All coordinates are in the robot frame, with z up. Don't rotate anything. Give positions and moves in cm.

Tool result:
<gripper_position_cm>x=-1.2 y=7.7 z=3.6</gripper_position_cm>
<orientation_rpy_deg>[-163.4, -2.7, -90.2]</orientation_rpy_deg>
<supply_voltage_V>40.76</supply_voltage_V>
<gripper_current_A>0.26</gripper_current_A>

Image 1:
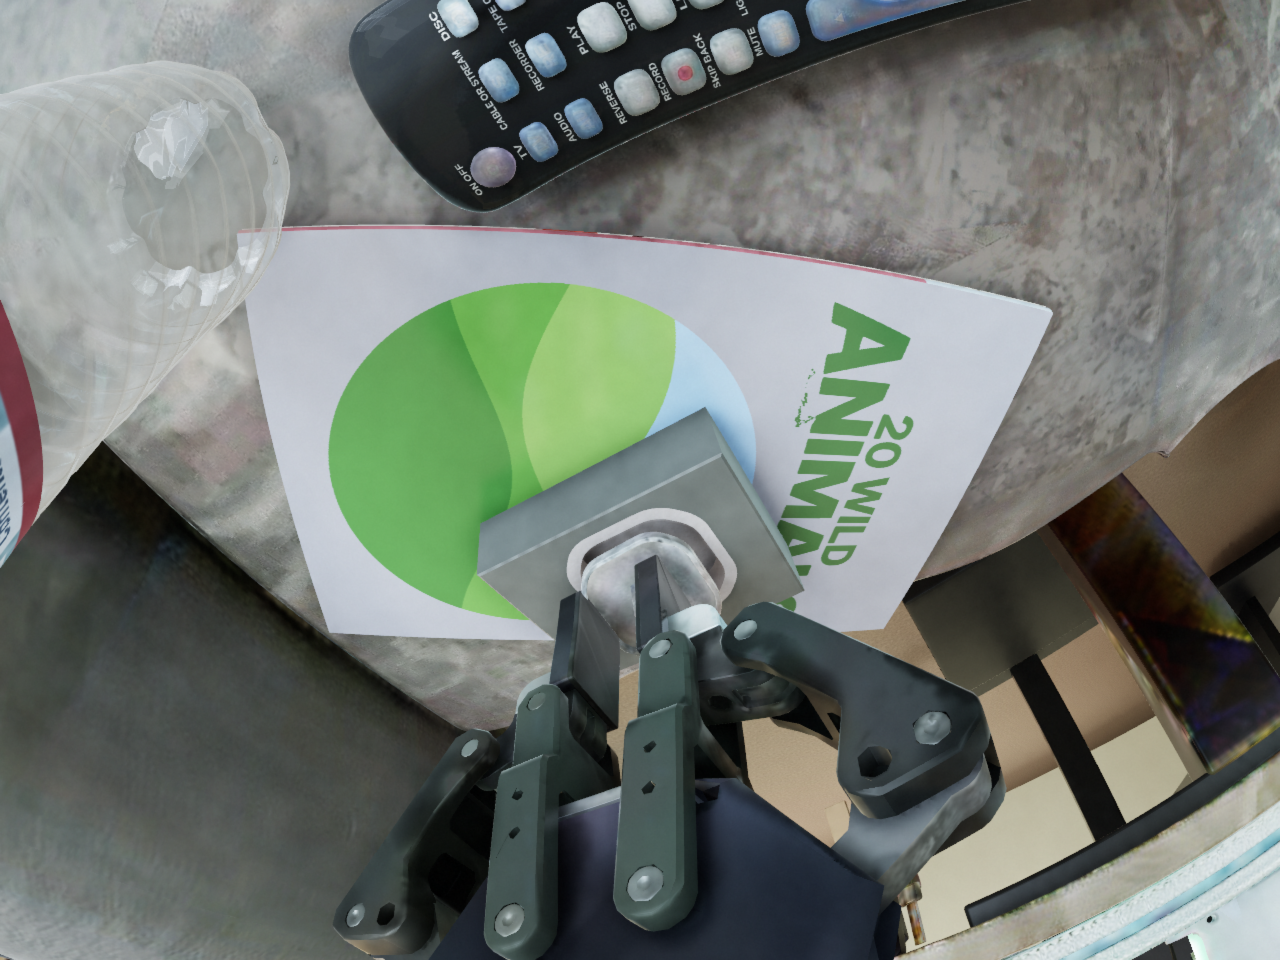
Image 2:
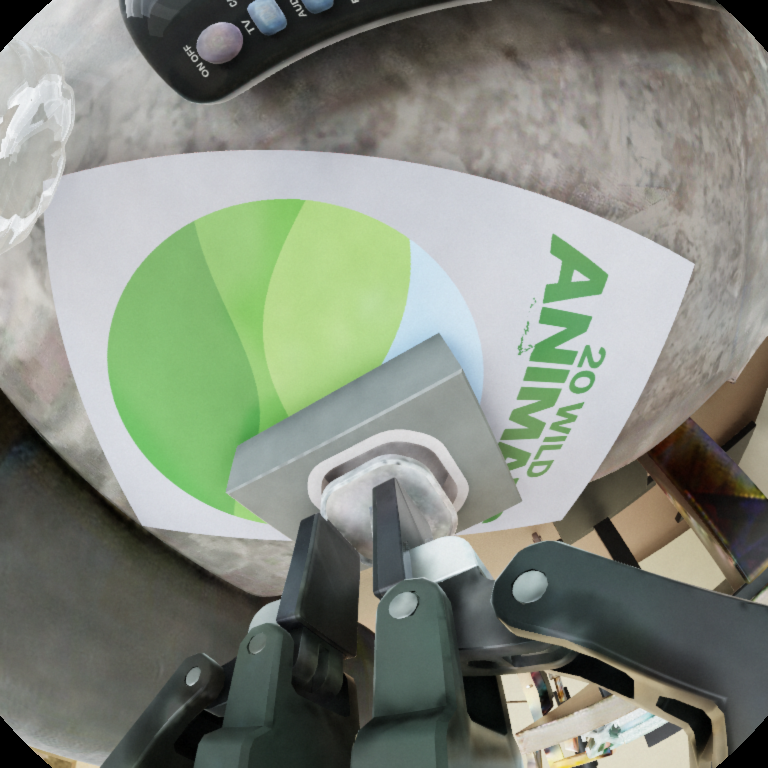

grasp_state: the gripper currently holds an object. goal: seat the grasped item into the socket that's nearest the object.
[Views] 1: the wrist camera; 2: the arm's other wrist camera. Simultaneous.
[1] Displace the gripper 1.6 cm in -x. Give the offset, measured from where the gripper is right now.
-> x=-1.6 y=0.0 z=0.0
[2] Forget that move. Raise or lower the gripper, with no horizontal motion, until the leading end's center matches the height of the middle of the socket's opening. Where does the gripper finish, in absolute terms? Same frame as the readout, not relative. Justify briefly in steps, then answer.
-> Now at x=-1.2 y=7.7 z=3.6
Move by x=0.0 y=0.0 z=-0.7
x: -1.2 + 0.0 = -1.2
y: 7.7 + 0.0 = 7.7
z: 3.6 - 0.7 = 2.9
Answer: x=-1.2 y=7.7 z=2.9
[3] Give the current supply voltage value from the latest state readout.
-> 40.76 V
